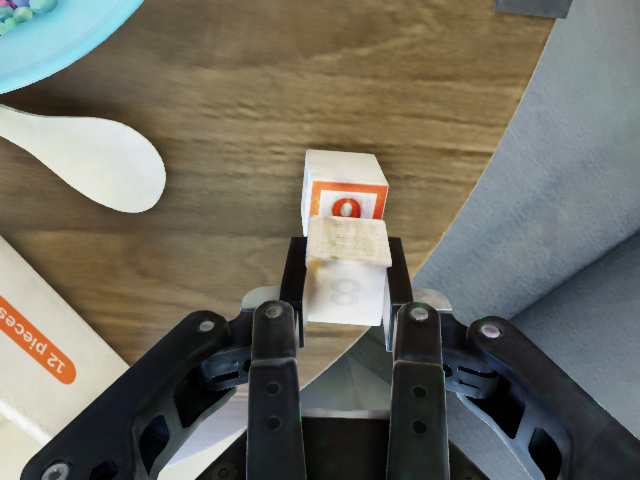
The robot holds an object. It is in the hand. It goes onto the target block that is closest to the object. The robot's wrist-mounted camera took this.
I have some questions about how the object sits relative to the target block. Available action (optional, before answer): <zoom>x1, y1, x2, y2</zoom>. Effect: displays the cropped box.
<zoom>240, 130, 460, 350</zoom>
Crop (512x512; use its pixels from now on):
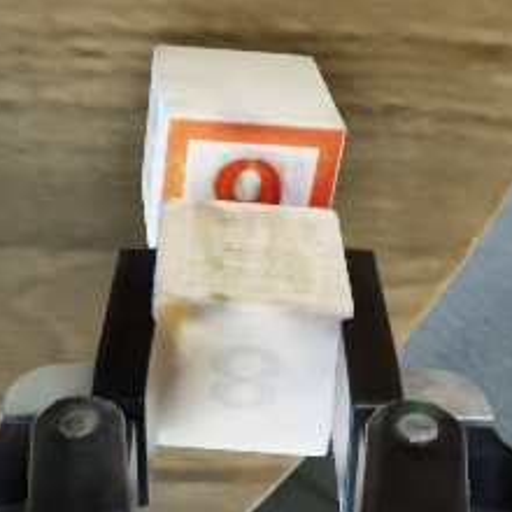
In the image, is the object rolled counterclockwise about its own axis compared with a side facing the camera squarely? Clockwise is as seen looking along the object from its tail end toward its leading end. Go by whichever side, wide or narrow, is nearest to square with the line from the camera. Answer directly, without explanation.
No
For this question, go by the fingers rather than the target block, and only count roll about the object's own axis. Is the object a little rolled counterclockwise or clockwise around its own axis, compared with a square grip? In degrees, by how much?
Clockwise, 5°
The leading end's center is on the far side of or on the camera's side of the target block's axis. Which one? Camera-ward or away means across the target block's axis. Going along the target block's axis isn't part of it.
Far side
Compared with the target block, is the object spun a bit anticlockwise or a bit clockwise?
anticlockwise
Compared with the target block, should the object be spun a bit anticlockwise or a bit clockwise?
clockwise
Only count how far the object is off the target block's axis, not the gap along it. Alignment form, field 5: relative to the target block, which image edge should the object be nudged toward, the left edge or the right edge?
Right edge
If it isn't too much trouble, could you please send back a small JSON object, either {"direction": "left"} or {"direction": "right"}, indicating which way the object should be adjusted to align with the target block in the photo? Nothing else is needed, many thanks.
{"direction": "right"}
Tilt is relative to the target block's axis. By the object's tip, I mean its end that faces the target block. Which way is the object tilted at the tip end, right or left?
Right
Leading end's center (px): [241, 272]
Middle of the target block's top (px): [246, 201]
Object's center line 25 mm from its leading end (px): [242, 366]
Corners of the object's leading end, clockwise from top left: [162, 193], [337, 206], [313, 345], [153, 333]
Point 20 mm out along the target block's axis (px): [261, 267]
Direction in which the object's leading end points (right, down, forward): [0.03, -0.55, 0.83]
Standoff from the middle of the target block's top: 3.3 mm
